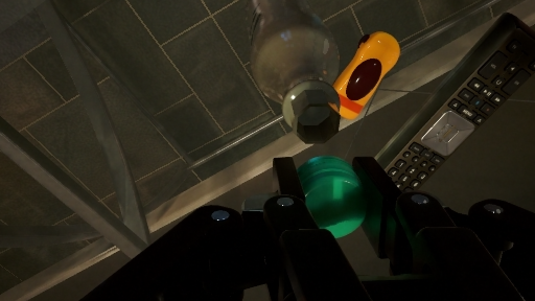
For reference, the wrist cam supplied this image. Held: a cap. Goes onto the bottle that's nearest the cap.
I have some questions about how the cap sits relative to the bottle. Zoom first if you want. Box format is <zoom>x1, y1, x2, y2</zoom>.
<zoom>200, 60, 390, 250</zoom>
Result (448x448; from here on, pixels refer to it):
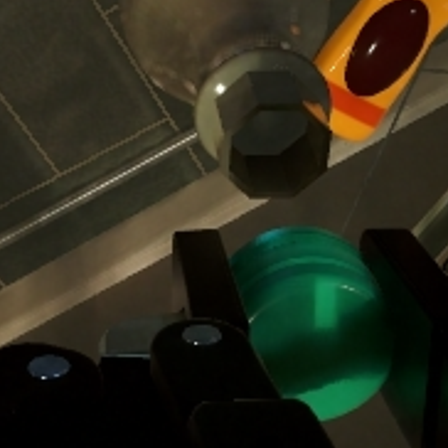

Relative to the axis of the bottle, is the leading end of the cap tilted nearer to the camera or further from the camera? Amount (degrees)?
Further, 8°

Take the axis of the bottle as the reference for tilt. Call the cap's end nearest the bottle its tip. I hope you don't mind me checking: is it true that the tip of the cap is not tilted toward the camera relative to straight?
Yes

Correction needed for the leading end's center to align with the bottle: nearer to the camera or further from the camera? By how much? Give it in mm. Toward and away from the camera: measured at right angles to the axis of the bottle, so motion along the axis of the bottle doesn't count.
Nearer, 8.2 mm

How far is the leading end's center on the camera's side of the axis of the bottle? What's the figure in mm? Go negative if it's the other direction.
-8.2
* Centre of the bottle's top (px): (276, 153)
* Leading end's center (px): (292, 296)
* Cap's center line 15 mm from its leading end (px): (310, 349)
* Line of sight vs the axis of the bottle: 32°
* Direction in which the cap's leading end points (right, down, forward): [-0.05, -0.44, 0.90]
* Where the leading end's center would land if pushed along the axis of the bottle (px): (263, 197)
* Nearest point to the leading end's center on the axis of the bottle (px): (308, 249)
